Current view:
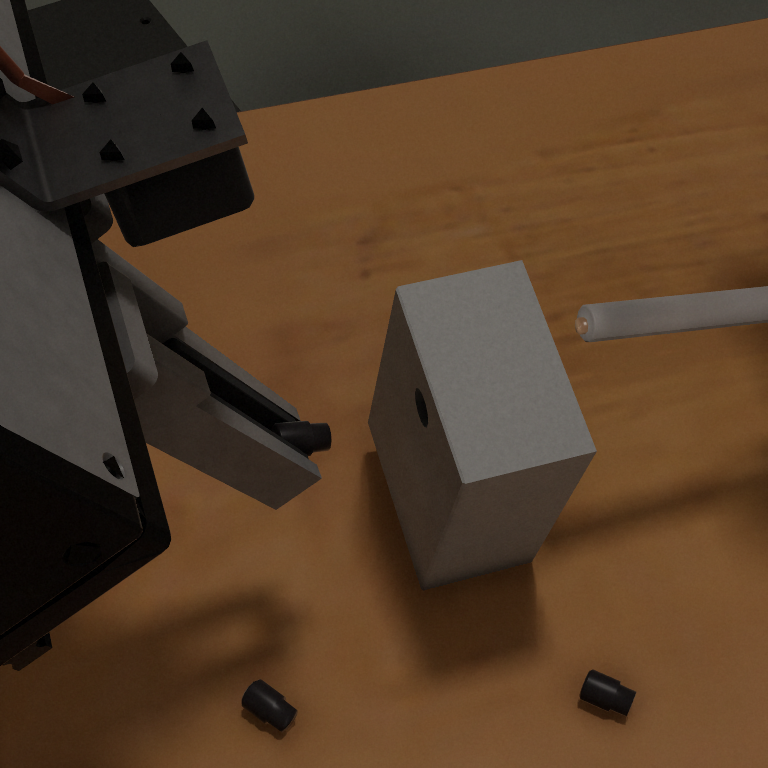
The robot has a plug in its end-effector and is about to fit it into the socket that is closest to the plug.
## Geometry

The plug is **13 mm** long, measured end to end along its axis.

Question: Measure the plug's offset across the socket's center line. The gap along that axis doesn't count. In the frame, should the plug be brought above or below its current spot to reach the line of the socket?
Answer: Above
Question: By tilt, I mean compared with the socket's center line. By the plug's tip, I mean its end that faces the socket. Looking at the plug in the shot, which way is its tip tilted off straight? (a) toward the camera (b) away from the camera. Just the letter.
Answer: b
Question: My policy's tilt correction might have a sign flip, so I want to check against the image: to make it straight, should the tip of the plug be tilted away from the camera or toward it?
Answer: The tip should be tilted toward the camera.
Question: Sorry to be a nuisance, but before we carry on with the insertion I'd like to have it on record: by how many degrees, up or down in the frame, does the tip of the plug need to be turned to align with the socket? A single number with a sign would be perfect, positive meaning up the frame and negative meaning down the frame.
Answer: +7.7°
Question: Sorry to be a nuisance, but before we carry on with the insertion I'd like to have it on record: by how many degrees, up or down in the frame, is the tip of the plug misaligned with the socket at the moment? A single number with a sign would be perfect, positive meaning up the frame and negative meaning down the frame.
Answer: -7.7°
